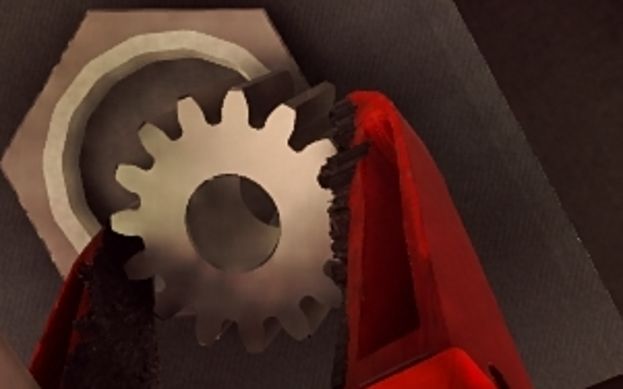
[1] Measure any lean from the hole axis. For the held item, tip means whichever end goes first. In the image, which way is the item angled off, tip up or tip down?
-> Tip up
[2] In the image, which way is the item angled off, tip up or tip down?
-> Tip up
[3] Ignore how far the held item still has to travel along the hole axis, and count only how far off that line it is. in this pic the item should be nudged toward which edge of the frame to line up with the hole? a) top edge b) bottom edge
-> a
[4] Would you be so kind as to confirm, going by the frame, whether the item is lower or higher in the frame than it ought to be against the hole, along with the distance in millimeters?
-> Lower, 4.6 mm
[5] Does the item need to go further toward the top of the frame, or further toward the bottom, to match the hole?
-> Further toward the top
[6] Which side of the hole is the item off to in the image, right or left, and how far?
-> Right, 20.2 mm
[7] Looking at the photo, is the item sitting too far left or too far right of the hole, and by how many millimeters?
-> Too far right, 20.2 mm
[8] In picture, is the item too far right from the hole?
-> Yes
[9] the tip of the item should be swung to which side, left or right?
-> left
